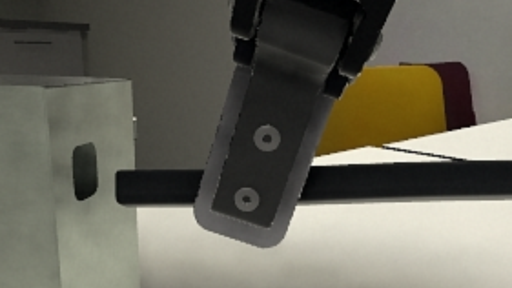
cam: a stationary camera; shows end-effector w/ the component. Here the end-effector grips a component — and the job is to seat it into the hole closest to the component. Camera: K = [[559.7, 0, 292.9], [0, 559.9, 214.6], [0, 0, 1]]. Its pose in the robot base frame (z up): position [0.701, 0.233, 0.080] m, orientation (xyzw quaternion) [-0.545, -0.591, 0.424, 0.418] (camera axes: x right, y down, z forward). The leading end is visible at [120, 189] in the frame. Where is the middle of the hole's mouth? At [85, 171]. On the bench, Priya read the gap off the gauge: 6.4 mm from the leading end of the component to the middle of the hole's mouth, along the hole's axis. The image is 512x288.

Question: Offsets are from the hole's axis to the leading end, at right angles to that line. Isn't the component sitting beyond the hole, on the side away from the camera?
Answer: Yes
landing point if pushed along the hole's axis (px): [94, 188]

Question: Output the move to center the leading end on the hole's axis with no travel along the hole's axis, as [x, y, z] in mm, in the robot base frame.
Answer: [4.5, 0.0, 5.2]

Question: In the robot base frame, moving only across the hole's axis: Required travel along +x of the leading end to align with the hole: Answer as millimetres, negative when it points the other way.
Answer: 4
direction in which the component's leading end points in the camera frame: [-1.00, 0.02, 0.05]

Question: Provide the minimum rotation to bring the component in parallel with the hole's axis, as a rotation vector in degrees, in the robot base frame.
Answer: [-4, 0, -1]

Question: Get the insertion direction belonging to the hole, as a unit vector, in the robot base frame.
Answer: [0.00, -1.00, 0.00]

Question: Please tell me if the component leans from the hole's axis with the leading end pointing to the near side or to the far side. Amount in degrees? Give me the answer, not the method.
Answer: 0.0 deg

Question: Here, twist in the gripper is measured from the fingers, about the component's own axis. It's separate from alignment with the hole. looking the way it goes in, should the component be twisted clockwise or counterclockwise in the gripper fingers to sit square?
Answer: counterclockwise

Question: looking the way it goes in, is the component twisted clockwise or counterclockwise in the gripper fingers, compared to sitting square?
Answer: clockwise

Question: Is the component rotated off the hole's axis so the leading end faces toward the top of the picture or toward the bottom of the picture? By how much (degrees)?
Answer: down, 4.0 deg

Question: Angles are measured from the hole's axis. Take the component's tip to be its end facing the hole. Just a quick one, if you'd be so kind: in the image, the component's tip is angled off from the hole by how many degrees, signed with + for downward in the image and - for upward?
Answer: +4.0°

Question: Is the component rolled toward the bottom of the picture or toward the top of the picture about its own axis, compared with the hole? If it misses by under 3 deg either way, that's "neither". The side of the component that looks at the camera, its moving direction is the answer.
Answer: up

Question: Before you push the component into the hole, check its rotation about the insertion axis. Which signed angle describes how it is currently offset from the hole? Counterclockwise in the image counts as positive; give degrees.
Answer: -21.0°
